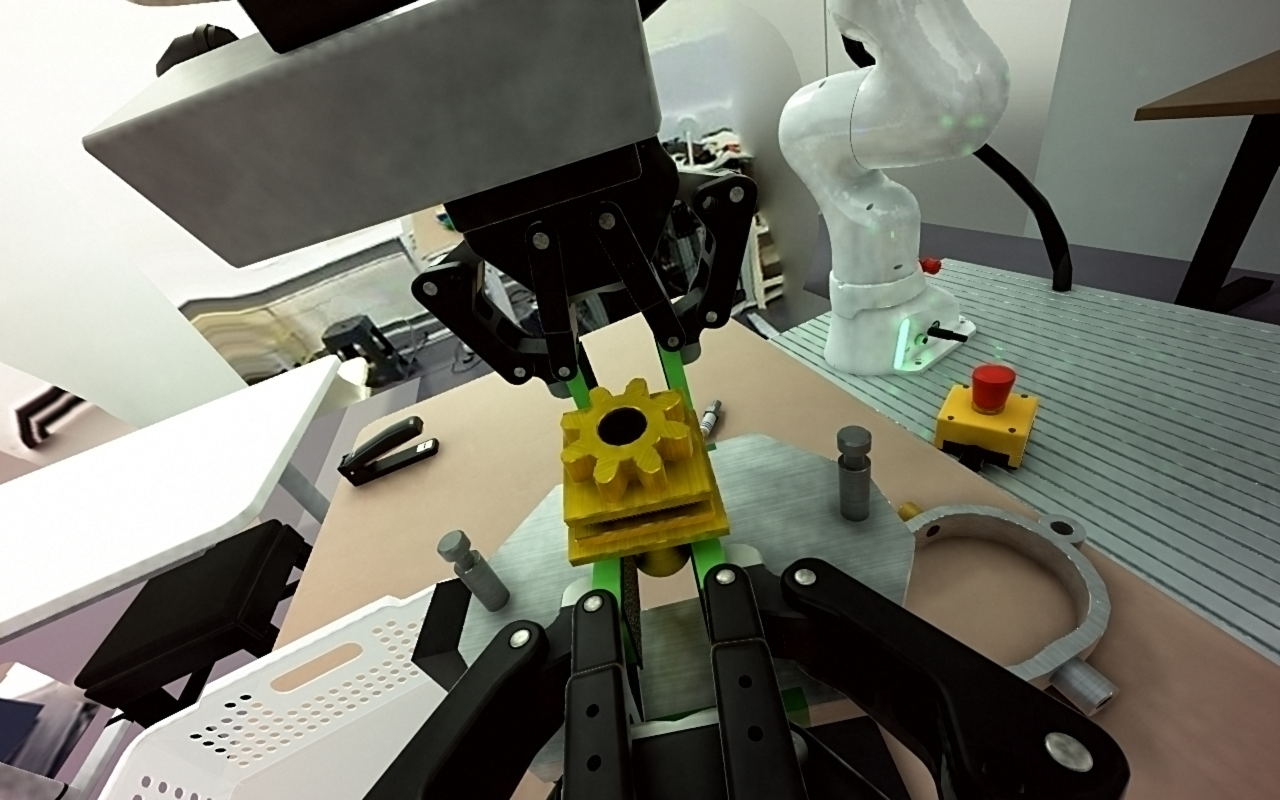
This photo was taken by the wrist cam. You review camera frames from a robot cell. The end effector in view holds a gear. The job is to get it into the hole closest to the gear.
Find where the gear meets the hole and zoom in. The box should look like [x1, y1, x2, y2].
[510, 340, 870, 700]
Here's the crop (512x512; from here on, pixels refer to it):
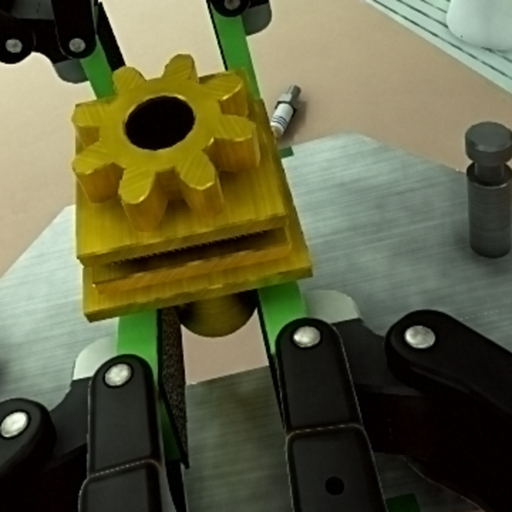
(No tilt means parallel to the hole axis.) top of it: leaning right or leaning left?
right
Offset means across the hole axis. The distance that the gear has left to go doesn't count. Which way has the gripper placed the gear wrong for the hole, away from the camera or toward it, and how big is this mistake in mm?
Toward the camera, 3 mm.
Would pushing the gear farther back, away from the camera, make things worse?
No
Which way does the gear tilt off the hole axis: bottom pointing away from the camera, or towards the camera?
away
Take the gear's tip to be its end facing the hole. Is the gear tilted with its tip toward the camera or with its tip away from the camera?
It's tilted 12° with its tip away from the camera.
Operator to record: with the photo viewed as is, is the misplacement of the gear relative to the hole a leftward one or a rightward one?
Leftward
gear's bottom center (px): (214, 294)
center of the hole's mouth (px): (227, 308)
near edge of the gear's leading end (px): (230, 334)
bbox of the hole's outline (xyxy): [158, 239, 312, 389]
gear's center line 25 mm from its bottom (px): (198, 244)
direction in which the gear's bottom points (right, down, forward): [0.18, 0.68, 0.71]
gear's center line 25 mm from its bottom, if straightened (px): (188, 228)
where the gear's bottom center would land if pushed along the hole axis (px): (224, 319)
